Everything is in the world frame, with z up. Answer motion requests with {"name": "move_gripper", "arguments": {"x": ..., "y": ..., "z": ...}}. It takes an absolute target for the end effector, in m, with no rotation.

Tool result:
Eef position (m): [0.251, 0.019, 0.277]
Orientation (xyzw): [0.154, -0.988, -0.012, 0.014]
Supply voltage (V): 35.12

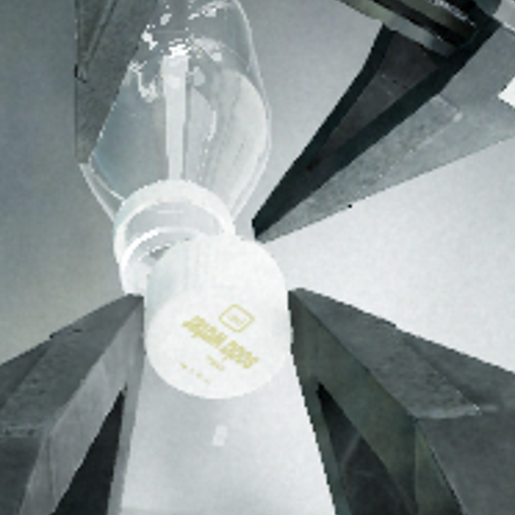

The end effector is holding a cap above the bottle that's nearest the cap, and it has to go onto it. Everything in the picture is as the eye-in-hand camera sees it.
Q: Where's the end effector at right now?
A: [0.251, 0.019, 0.277]
